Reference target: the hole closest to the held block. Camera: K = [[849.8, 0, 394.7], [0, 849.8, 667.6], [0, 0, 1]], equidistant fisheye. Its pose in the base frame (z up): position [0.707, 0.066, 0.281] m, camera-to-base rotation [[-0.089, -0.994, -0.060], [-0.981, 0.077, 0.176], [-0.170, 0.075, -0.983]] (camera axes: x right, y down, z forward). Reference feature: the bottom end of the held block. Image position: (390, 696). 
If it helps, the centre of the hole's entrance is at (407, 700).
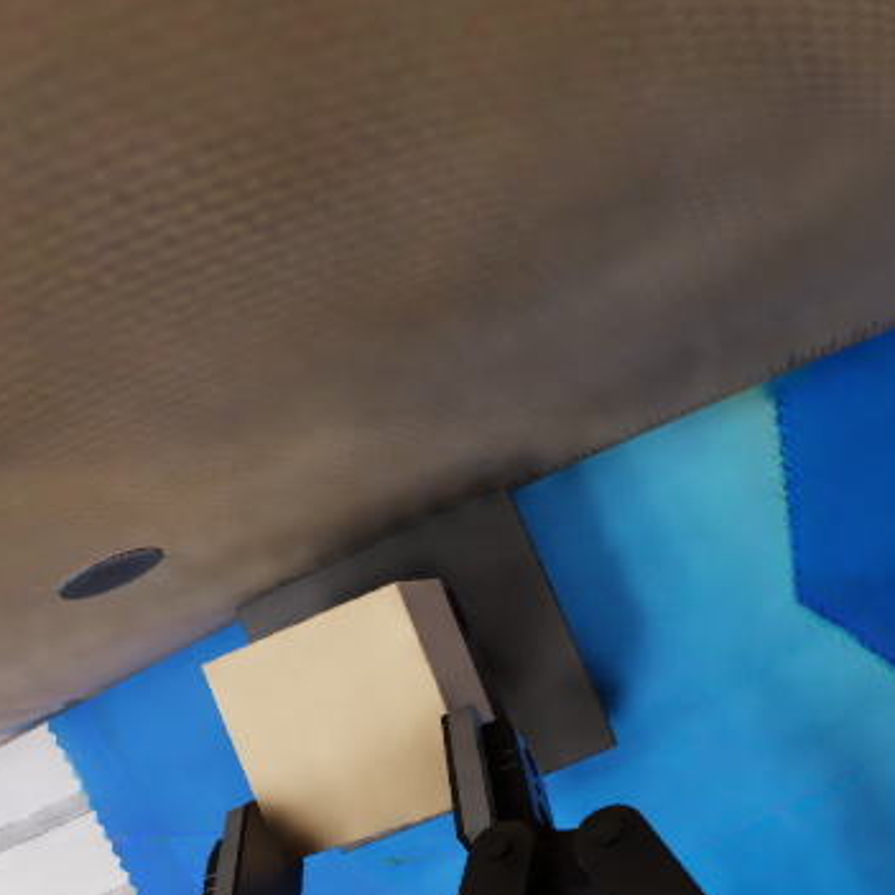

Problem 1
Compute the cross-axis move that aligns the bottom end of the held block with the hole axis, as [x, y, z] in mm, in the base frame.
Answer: [-3.4, -1.3, 0.0]
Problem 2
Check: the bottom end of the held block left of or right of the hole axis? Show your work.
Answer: Leading end at (390, 696), hole at (407, 700)
Gap along the axis ≈ 19.0 mm
Pushed straight in, it lands at (401, 689)
Its miss has a component of 5.5 px left
Scale that way ≈ 3.4 px/mm
Offset = 5.5 / 3.4 = 1.6 mm
So: Left
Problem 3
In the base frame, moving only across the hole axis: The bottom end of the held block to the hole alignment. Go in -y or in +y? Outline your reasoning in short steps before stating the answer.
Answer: Move right ≈ 1.6 mm, along [-0.09, -1.00, 0.00]
Move down in the image ≈ 3.3 mm, along [-1.00, 0.09, 0.00]
y: 1.6 × -1.0 + 3.3 × 0.09 = -1.3 mm
So: -y
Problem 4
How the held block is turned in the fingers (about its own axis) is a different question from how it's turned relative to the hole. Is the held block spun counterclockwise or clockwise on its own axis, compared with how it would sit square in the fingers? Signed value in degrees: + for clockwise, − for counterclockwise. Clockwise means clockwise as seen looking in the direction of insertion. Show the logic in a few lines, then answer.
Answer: Across its leading end, its midline runs from (356, 612) to (423, 779)
Square in the fingers, that would run from (351, 614) to (429, 777)
So it's rolled about 4° clockwise
So: 4
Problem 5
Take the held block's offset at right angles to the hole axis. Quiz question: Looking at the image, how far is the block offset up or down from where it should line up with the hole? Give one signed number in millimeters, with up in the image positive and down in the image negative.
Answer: +3.3 mm
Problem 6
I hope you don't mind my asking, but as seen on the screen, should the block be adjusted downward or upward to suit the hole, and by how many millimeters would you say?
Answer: Downward, 3.3 mm
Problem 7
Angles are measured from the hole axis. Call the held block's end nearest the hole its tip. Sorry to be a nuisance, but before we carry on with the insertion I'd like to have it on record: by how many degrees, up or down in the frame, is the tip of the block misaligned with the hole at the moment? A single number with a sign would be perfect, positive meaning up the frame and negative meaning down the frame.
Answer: +2°
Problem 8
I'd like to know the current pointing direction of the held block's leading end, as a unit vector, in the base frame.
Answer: [0.04, -0.07, -1.00]
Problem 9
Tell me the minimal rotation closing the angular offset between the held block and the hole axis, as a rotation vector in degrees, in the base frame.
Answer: [4, 2, 0]
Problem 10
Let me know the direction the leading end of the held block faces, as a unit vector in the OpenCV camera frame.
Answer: [0.23, -0.12, 0.97]
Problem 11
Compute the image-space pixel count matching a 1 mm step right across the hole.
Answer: 3.4
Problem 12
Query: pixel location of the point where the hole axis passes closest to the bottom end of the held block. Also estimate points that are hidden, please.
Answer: (396, 708)
